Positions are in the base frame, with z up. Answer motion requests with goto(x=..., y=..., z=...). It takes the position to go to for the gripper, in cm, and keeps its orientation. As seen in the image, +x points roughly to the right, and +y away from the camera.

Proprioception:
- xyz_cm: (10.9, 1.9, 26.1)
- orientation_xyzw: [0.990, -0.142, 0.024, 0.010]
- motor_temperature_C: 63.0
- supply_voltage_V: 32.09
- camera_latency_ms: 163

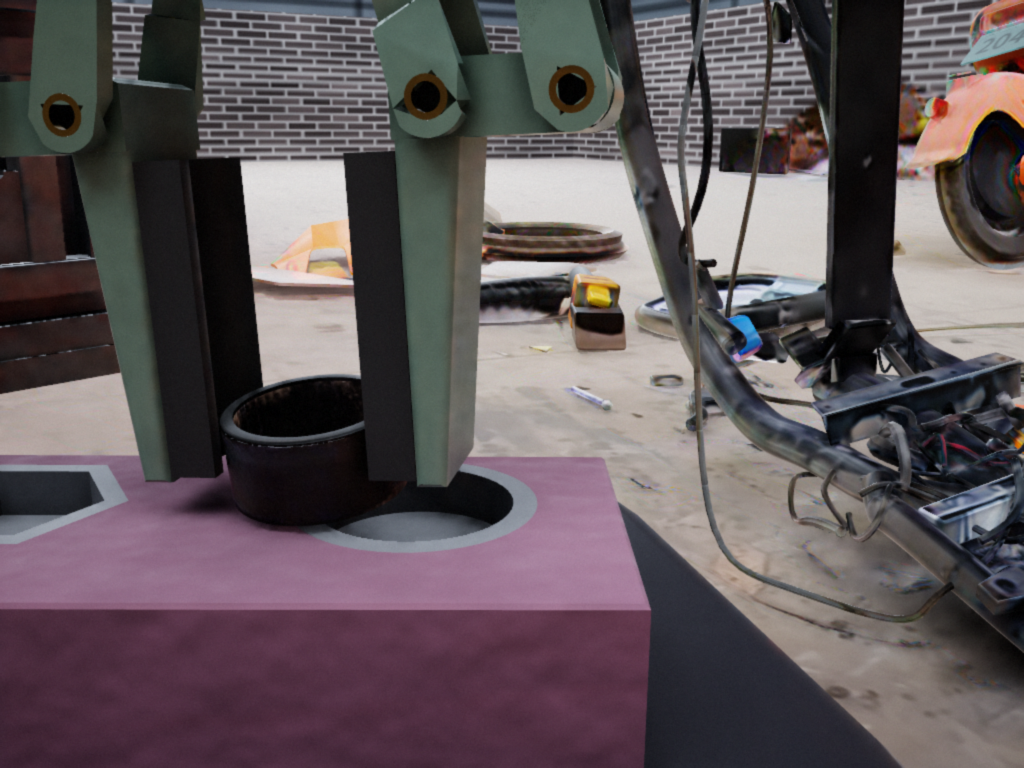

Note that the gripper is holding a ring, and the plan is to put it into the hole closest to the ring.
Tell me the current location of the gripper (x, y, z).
(10.9, 1.9, 26.1)
